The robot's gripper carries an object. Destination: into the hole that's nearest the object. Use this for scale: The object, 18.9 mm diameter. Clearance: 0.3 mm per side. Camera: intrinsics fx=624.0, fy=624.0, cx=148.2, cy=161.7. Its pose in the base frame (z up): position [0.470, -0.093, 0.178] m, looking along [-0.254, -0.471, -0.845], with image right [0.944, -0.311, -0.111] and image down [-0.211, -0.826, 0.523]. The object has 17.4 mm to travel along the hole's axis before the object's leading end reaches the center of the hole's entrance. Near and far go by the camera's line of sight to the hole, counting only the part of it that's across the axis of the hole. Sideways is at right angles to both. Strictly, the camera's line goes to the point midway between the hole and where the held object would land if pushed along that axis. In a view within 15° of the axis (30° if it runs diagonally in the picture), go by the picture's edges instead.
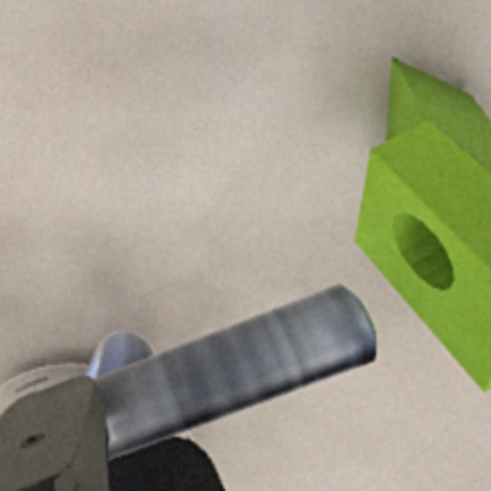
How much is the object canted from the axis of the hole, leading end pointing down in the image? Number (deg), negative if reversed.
7.6
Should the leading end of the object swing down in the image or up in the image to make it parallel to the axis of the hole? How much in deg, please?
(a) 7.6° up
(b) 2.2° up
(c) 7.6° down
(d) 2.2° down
a
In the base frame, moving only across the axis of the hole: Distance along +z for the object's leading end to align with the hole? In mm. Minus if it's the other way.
1.1
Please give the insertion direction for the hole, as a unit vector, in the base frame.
[0.89, 0.00, -0.46]
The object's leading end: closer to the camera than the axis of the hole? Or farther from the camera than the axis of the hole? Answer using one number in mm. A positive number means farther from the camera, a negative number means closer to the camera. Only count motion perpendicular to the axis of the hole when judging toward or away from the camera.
9.5
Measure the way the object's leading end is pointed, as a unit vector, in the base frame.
[0.95, -0.03, -0.32]
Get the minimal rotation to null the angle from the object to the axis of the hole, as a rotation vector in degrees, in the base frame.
[1, 9, 1]
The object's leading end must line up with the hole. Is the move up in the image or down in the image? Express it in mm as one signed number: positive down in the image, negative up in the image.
-6.7
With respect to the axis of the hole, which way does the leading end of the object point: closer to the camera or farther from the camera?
closer
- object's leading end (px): [362, 318]
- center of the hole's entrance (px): [421, 251]
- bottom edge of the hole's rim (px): [448, 289]
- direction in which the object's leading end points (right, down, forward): [0.94, -0.34, 0.04]
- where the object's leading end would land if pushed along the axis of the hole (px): [423, 285]
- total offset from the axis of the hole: 11.7 mm
